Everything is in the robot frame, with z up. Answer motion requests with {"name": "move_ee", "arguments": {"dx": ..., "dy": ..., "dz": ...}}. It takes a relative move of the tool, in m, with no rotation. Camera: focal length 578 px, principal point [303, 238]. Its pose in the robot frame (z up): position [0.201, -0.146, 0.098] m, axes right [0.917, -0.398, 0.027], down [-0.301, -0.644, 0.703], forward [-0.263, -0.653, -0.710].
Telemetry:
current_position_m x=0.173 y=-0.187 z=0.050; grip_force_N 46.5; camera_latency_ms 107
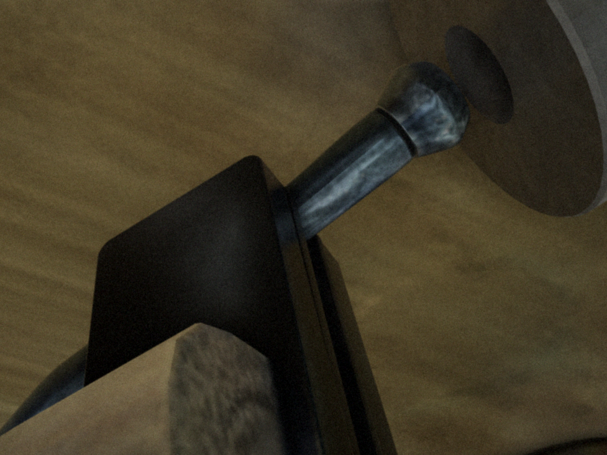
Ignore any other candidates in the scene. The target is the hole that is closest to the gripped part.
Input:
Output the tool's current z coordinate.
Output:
0.050
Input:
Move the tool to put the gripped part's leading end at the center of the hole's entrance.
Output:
{"name": "move_ee", "arguments": {"dx": 0.004, "dy": -0.001, "dz": -0.002}}
